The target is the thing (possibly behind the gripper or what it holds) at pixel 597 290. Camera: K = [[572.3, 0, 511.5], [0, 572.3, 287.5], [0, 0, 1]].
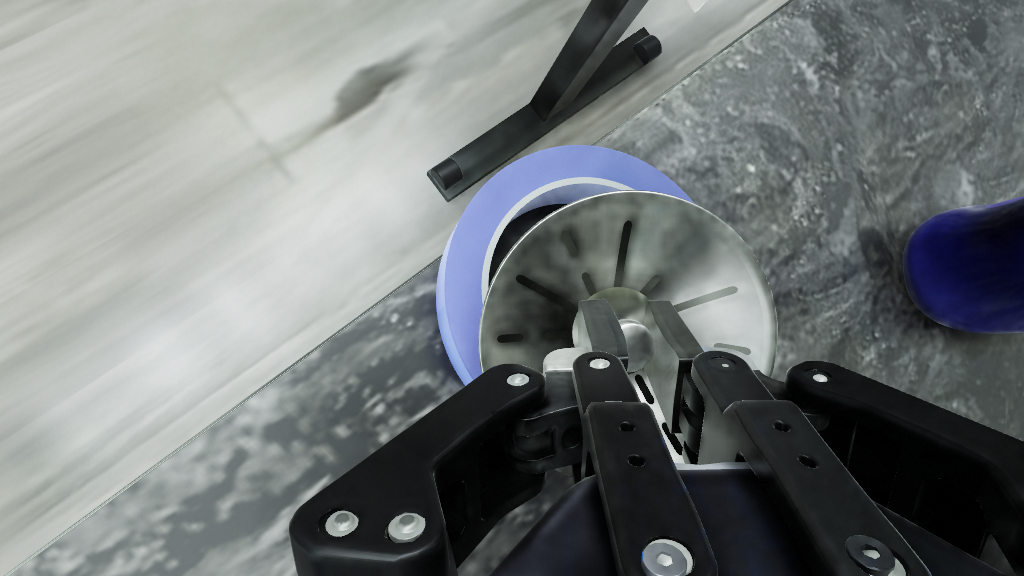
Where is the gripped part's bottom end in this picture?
[616, 330]

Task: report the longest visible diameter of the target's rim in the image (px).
224 px

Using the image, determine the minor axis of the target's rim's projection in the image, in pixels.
204 px

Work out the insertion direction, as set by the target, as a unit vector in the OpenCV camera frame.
[-0.25, 0.15, 0.96]

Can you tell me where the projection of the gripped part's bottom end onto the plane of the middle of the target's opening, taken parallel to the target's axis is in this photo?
[595, 334]

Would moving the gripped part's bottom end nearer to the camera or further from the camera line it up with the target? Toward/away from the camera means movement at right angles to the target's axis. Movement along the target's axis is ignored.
Further

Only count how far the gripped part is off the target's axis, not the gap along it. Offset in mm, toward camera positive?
5 mm

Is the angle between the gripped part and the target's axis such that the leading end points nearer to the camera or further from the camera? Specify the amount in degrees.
Further, 16.4°

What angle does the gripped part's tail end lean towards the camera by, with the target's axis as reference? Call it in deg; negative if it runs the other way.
16.4

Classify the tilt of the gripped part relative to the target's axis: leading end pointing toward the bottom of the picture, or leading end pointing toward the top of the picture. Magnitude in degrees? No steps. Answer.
Up, 11.5°

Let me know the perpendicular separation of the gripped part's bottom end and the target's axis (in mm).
15 mm
